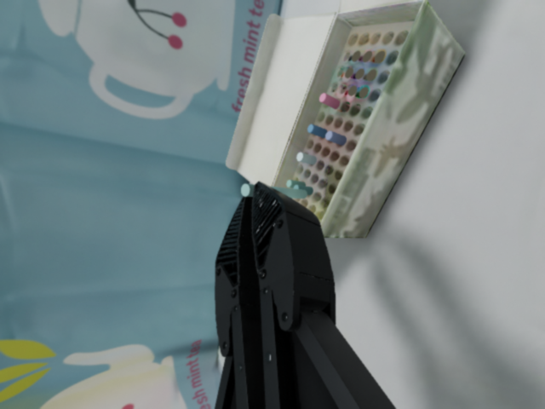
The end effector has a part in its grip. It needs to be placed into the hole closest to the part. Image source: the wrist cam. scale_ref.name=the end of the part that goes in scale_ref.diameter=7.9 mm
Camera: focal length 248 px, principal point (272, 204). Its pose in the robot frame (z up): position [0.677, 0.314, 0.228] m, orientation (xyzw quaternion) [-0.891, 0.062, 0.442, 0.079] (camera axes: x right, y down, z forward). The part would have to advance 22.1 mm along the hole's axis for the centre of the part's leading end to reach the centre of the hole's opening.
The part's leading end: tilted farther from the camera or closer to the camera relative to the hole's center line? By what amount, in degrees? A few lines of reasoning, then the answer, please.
If it were straight, the part would be seen about 47° from end-on
It's seen about 33° from end-on
Its rear end leans 47 - 33 = 14° closer to the camera, so its leading end points farther from the camera
So: 14° farther
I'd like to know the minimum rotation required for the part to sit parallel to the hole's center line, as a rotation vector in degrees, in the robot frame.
[-7, -12, 0]
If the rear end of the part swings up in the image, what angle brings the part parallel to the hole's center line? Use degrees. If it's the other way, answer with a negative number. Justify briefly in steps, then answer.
Leading end at (303, 194)
50 mm back along its center line: (265, 191)
If it were straight, that would be at (256, 186)
The difference has a component of 3.0 px down in the image
At about 1.35 px/mm, that's 3.0 / 1.35 = 2.2 mm
Its rear end leans asin(2.2 / 50) = 3° that way, so its leading end points up in the image
So: 3
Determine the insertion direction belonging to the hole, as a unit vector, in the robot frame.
[0.00, 0.00, -1.00]
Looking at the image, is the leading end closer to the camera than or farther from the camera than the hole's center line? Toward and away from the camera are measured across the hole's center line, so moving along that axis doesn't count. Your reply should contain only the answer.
closer
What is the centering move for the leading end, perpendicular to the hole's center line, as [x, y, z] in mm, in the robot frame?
[-3.4, 1.2, 0.0]
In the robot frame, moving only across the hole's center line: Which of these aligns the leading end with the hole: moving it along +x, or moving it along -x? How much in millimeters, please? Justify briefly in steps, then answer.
Move down in the image ≈ -0.1 mm, along [-0.32, -0.95, 0.00]
Move farther from the camera ≈ 3.6 mm, along [-0.95, 0.32, 0.00]
x: -0.1 × -0.32 + 3.6 × -0.95 = -3.4 mm
So: 3.4 mm -x
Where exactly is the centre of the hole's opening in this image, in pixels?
(318, 196)
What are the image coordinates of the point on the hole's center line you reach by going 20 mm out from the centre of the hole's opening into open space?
(302, 194)
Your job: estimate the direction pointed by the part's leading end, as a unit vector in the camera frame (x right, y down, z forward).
[0.65, 0.01, 0.76]
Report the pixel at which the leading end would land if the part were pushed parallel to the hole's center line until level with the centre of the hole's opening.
(320, 196)
